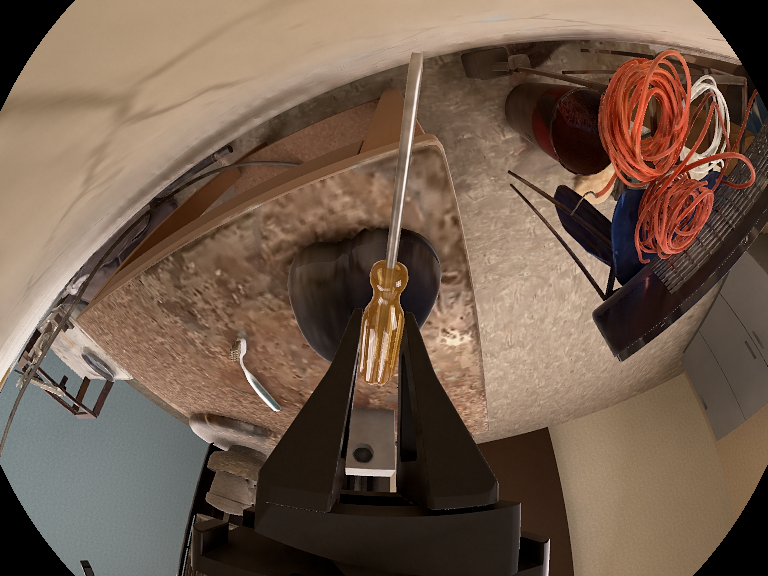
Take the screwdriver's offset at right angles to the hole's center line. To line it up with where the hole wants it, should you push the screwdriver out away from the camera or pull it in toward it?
Pull in
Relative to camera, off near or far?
Far
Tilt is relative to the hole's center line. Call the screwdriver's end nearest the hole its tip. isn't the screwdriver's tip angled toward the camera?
yes
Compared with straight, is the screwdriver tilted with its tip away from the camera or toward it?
It's tilted with its tip toward the camera.
